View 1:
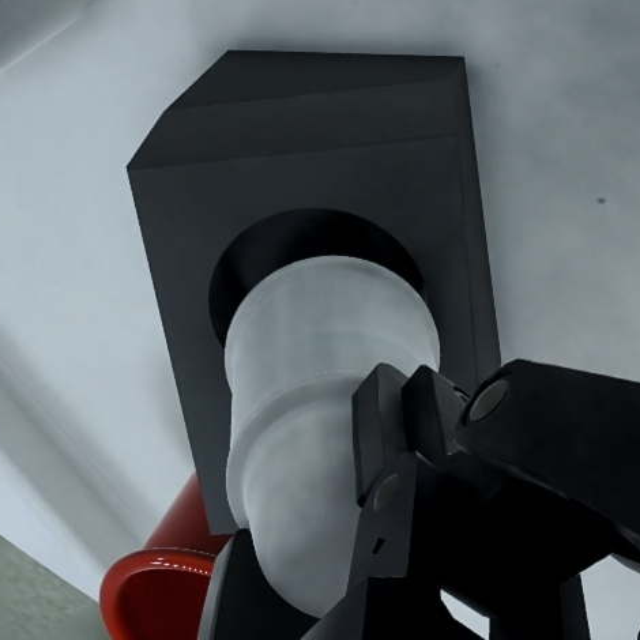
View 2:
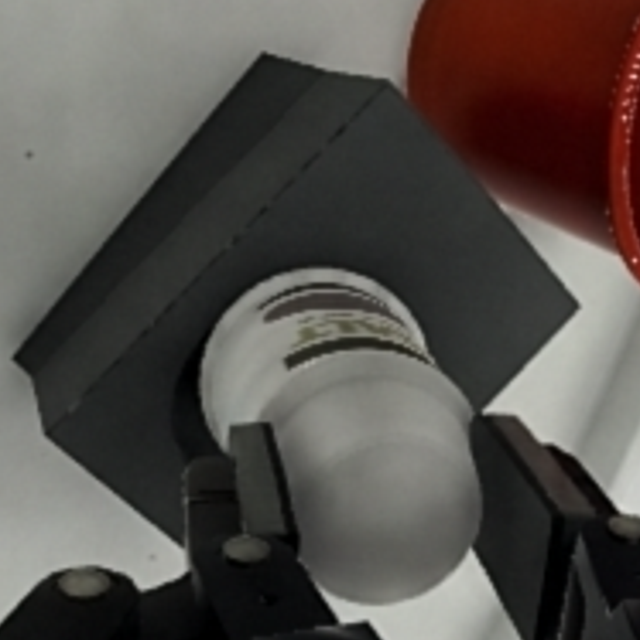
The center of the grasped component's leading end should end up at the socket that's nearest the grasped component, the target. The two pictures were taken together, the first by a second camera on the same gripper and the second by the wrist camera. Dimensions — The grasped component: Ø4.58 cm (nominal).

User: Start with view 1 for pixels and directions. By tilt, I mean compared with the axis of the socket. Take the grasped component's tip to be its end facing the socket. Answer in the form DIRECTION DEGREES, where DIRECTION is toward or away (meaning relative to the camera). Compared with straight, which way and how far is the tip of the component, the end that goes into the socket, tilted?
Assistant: away 7
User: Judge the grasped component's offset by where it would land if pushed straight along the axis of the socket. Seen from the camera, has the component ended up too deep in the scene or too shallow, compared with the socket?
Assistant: Too deep
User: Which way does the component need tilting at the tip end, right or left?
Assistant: Right
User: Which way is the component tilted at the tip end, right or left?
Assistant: Left
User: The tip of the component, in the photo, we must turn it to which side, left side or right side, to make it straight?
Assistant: right
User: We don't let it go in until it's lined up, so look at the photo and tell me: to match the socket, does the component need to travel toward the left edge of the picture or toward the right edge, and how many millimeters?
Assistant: Toward the left edge, 4.5 mm
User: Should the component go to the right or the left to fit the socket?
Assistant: It should go to the left.
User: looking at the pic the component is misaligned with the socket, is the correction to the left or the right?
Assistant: to the left
